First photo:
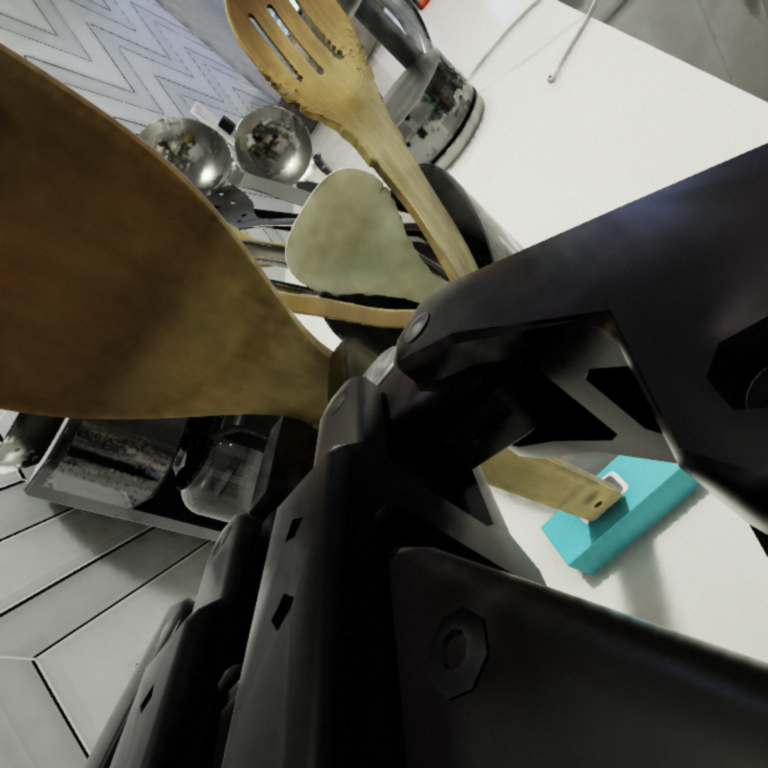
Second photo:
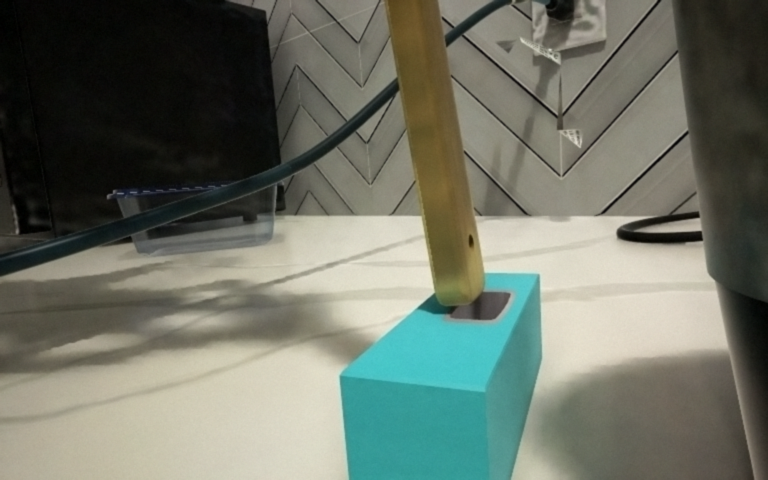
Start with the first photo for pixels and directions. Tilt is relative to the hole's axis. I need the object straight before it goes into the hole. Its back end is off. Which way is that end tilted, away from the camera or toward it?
Toward the camera.

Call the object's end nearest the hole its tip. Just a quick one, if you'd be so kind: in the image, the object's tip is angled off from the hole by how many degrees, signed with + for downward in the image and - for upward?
-2.7°

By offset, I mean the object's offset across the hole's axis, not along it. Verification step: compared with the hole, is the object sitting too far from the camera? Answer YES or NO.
NO

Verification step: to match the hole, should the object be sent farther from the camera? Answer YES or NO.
YES

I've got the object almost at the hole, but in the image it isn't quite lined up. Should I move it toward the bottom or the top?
top
